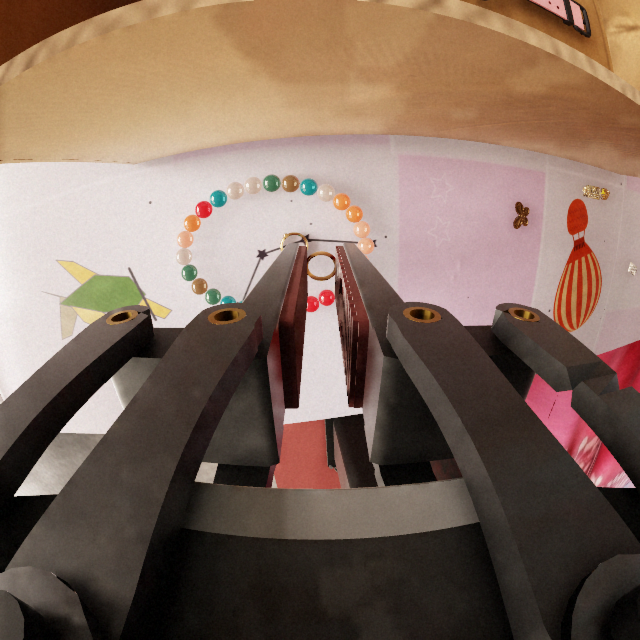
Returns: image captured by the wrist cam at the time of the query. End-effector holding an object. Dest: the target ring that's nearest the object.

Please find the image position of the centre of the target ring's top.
(293, 245)
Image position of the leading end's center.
(322, 264)
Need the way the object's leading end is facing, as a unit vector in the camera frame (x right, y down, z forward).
[-0.01, -0.63, 0.78]
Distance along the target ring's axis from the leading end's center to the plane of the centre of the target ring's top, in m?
Hard to tell from nearly end-on: roughly 0.0100 to 0.0250 m. A side view would help.
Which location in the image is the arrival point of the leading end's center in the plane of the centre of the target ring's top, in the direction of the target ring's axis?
(315, 253)
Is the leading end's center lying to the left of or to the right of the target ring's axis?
right
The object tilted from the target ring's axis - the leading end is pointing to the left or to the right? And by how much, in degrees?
Unclear from this view: somewhere between 20° left and 23° right. I'd look again from closer, or from another side.
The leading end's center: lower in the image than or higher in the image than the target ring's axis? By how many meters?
lower, 0.0038 m
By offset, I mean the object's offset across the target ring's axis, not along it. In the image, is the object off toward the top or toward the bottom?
Bottom
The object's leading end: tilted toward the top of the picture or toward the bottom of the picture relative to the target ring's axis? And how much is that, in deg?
Unclear from this view: probably between 45° up and 2° up. I'd look again from closer, or from another side.
